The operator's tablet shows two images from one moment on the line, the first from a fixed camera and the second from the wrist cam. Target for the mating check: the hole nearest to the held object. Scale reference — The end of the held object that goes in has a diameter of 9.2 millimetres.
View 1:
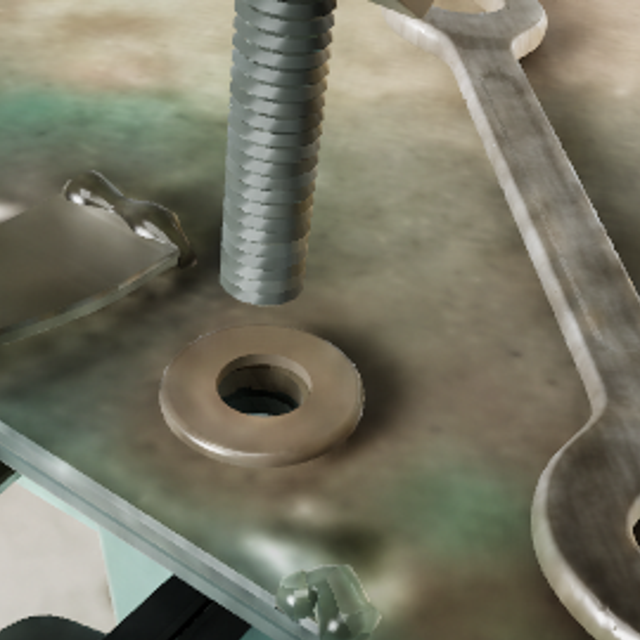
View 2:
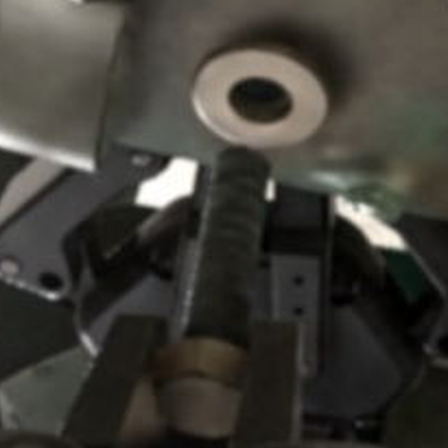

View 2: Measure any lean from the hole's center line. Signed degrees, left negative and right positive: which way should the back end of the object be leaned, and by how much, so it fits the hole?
-2°
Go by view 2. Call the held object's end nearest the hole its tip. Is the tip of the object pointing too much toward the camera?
No
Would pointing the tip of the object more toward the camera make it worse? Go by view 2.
No
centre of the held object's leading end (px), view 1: (261, 285)
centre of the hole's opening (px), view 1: (264, 384)
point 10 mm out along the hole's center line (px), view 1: (265, 319)
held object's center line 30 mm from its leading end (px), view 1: (284, 20)
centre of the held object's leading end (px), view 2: (243, 163)
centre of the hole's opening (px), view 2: (260, 100)
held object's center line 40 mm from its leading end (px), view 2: (208, 369)
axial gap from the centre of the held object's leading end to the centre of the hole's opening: 14.5 mm
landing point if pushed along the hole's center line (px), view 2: (256, 100)
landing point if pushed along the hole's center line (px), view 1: (259, 382)
